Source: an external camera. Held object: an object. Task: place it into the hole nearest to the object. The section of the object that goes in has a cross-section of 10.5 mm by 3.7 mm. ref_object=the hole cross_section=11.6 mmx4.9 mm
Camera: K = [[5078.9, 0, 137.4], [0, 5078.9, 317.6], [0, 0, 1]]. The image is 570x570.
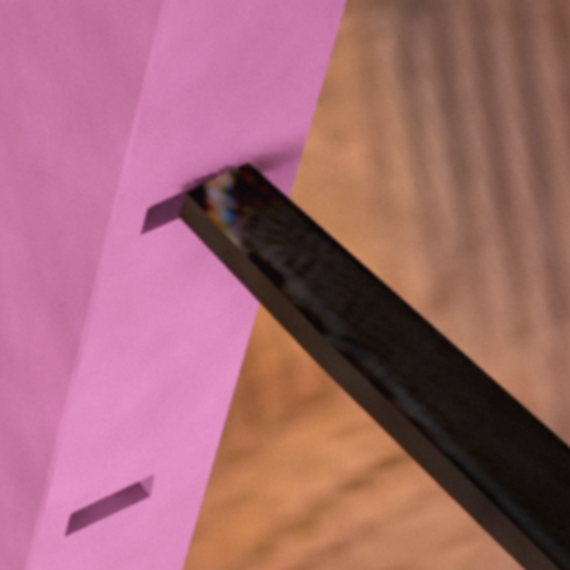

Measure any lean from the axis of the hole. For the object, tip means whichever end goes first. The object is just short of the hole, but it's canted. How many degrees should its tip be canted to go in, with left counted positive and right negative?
-7°
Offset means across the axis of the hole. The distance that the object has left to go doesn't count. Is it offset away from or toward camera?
Toward
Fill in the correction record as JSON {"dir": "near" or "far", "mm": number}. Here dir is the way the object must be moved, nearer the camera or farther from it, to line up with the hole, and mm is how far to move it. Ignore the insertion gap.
{"dir": "far", "mm": 1}
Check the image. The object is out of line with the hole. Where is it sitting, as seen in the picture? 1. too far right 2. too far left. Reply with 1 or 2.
1
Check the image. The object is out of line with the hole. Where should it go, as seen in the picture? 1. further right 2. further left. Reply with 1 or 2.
2
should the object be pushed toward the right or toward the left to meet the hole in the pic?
toward the left
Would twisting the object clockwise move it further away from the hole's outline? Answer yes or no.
Yes
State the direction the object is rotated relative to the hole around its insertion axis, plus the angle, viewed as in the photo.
clockwise, 8°
